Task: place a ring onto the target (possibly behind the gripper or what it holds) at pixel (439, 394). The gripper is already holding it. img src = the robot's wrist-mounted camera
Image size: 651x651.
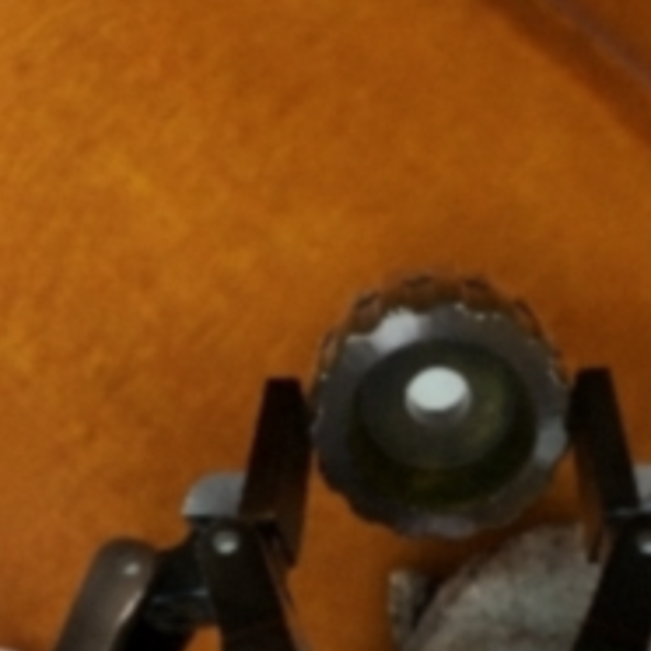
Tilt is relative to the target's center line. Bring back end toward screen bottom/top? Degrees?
Toward screen top, 10°
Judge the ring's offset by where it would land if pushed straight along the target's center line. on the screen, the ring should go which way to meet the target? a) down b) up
a
